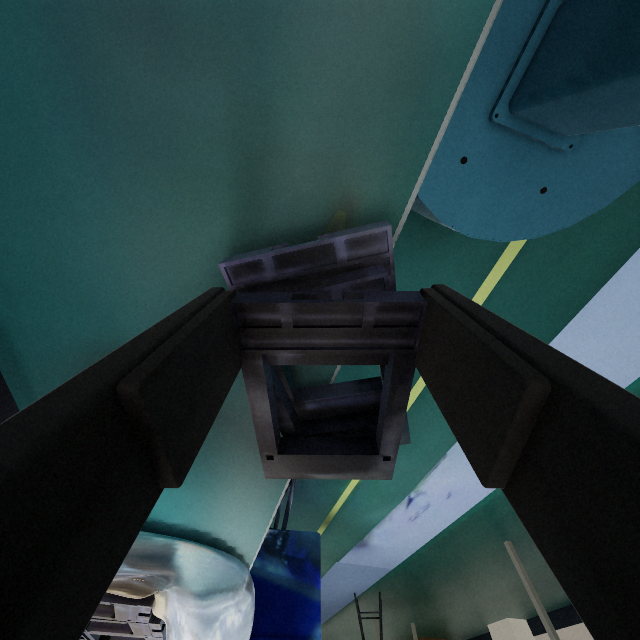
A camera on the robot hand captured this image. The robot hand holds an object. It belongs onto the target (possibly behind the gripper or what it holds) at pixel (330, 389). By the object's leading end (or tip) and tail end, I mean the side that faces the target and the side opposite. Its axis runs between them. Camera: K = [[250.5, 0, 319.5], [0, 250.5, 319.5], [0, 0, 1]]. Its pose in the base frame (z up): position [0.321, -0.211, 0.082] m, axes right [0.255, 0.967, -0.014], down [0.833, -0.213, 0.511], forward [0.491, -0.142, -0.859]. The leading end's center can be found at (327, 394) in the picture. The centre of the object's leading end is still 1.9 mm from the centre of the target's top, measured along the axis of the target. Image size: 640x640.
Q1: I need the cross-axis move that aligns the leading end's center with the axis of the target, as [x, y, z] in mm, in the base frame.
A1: [-0.1, 1.0, 0.0]
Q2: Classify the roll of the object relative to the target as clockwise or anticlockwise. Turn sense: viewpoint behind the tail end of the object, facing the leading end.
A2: Clockwise
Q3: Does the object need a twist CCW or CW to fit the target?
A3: It needs a 14° twist CCW.
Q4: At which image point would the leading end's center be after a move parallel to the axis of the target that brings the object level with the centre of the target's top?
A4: (327, 390)
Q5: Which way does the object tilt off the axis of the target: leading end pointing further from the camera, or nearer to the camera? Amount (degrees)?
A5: Further, 2°
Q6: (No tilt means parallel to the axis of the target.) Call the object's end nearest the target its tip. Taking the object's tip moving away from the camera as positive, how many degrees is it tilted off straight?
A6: 2°
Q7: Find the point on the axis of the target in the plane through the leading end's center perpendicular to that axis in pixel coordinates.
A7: (330, 393)
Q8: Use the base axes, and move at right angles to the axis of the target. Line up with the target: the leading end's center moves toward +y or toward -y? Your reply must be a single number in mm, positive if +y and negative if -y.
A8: 1.0
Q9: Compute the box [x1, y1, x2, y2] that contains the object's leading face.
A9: [236, 290, 419, 461]
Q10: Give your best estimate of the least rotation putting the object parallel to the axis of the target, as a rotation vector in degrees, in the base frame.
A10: [0, 2, 0]
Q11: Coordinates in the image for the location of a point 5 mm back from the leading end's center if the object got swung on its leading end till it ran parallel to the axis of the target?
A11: (327, 405)
